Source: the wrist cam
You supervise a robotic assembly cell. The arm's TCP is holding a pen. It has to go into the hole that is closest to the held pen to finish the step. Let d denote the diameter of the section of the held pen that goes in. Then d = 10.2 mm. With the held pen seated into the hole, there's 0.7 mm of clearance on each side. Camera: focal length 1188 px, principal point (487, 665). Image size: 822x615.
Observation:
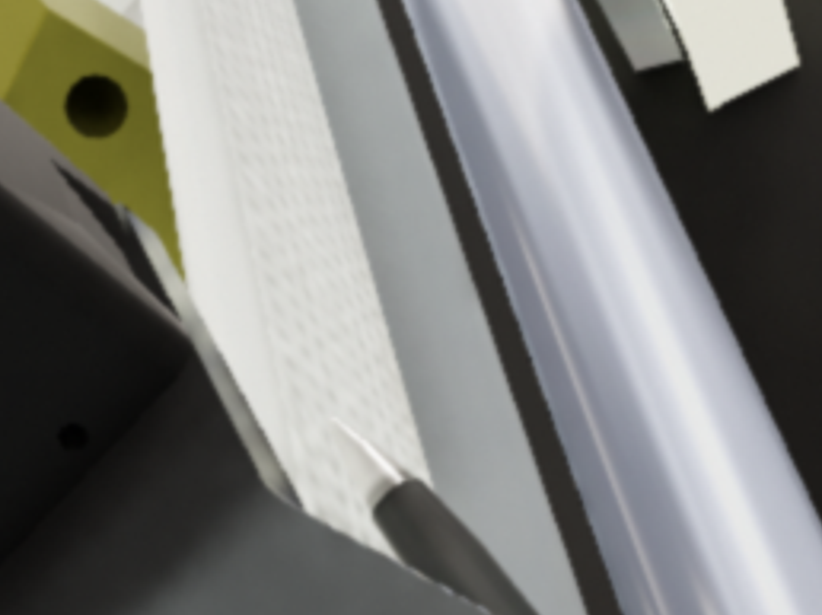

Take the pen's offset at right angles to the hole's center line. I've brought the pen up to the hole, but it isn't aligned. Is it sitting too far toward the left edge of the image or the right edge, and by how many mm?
The left edge, 0.9 mm
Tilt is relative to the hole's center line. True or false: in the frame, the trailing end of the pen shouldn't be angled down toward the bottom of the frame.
True
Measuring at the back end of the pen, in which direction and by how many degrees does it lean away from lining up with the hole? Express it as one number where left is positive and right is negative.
-7.0°
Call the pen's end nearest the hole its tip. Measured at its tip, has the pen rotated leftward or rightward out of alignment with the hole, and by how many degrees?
Leftward, 7.0°
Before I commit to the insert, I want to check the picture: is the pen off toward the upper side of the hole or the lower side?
It's off toward the upper side in the picture.
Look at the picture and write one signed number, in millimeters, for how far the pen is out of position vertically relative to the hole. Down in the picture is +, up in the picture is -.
-2.6 mm
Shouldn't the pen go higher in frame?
No
